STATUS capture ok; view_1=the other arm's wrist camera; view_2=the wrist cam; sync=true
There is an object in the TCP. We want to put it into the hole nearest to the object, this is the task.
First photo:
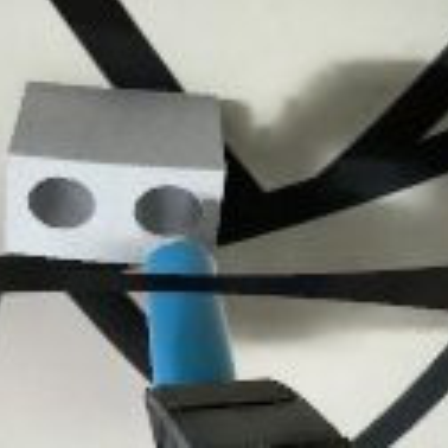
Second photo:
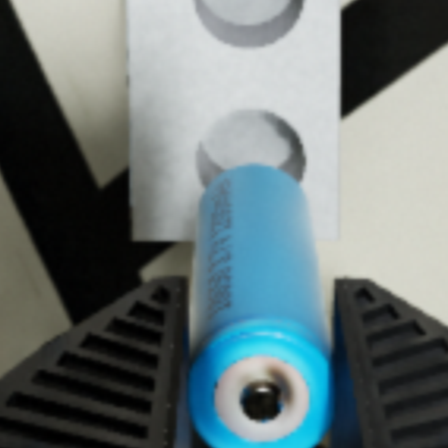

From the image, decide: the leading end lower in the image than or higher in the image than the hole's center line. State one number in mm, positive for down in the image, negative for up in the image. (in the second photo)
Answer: 2.8
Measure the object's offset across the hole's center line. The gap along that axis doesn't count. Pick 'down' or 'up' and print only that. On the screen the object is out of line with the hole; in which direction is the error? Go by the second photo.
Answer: down
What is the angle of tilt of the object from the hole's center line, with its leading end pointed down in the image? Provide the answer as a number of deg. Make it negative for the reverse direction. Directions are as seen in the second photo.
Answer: -3
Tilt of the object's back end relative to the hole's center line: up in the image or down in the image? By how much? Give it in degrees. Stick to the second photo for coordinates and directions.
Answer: 3° down
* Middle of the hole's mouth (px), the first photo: (167, 211)
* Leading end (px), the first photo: (179, 265)
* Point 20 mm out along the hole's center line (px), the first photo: (168, 252)
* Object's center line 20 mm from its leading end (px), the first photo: (185, 313)
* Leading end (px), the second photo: (253, 216)
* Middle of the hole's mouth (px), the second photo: (250, 161)
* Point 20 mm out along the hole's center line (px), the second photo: (252, 190)
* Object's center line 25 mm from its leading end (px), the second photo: (256, 272)
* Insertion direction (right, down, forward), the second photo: [0.09, -0.21, 0.97]
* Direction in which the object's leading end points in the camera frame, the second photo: [0.09, -0.27, 0.96]
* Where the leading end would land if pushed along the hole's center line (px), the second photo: (251, 176)
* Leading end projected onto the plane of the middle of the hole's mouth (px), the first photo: (177, 211)
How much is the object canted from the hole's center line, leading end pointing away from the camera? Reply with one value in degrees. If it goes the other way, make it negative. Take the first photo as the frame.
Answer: 0
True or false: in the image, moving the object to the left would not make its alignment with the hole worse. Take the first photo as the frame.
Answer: True
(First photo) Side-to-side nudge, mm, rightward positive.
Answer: -2.8 mm
